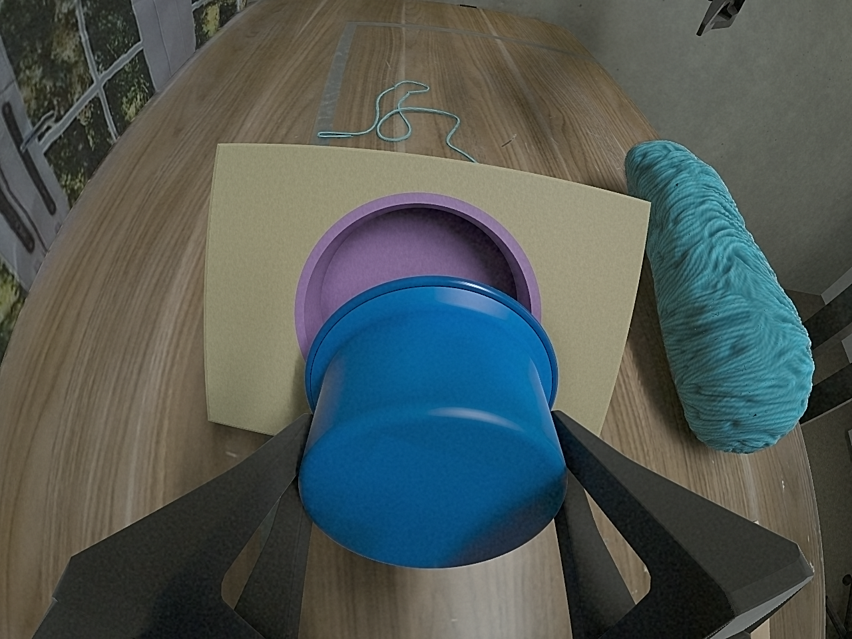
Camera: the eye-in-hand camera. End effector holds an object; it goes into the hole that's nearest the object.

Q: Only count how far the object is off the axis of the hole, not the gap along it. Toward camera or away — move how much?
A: 19.2 mm toward the camera.
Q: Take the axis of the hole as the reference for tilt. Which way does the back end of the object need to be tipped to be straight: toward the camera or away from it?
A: The back end needs to be tipped toward the camera.
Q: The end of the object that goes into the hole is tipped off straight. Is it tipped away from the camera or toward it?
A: toward
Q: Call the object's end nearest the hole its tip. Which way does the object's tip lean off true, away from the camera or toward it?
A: Toward
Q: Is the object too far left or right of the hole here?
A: right
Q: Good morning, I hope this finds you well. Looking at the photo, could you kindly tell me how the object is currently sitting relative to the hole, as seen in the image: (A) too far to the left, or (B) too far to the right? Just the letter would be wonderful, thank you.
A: B
